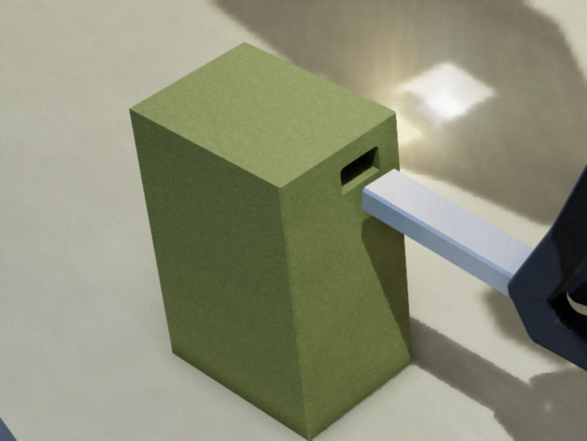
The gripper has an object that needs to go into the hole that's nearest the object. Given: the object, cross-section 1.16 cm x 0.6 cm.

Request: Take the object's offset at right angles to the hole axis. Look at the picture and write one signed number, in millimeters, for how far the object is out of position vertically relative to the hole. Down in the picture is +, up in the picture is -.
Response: +1.8 mm

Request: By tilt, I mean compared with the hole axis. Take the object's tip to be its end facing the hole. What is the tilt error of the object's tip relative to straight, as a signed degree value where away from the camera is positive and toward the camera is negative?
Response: -4°

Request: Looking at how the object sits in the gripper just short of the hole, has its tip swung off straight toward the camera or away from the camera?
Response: Its tip has swung 4° toward the camera.

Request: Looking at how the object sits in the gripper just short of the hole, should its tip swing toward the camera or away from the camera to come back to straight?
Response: Its tip should swing 4° away from the camera.

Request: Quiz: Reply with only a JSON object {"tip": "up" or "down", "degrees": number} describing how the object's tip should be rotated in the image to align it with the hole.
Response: {"tip": "down", "degrees": 3}

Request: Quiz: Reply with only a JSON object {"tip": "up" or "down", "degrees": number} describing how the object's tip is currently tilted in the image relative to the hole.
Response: {"tip": "up", "degrees": 3}

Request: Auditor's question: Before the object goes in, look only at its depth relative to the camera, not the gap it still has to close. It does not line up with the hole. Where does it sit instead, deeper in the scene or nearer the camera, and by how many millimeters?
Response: Deeper in the scene, 2.2 mm
